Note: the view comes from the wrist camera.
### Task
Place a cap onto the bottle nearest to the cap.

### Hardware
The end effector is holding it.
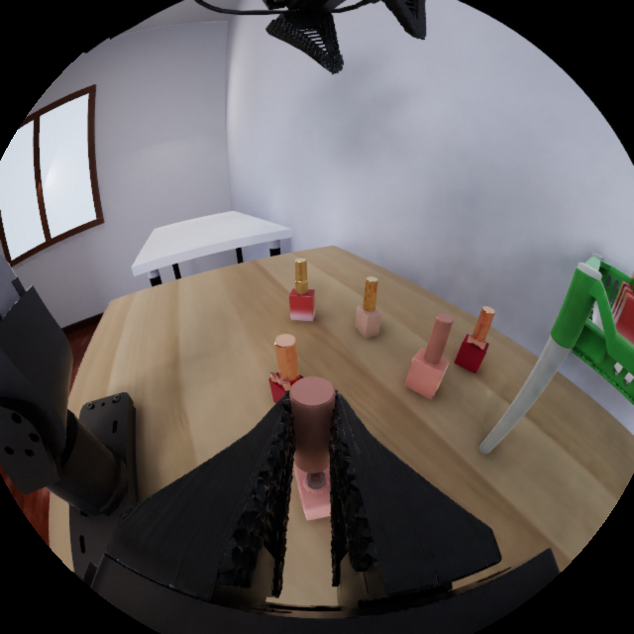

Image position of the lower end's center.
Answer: (312, 457)
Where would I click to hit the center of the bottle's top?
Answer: (315, 476)
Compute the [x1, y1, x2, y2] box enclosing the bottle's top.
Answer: [306, 468, 325, 484]
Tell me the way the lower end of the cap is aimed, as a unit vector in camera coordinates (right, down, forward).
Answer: [-0.01, 0.90, 0.44]
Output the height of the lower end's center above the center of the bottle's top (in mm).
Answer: 27.6
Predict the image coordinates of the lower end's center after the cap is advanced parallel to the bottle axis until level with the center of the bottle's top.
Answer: (314, 477)
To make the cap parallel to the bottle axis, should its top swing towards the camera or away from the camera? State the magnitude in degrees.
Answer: 6° towards
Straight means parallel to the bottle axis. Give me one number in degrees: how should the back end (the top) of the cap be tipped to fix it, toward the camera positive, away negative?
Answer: +6°
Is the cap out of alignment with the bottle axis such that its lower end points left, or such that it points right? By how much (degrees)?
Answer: 2° left
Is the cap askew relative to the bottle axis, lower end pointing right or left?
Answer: left
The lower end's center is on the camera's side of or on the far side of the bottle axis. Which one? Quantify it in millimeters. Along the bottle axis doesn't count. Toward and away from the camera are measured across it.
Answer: 0.3 mm to the camera's side
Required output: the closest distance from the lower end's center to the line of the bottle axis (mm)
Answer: 0.8
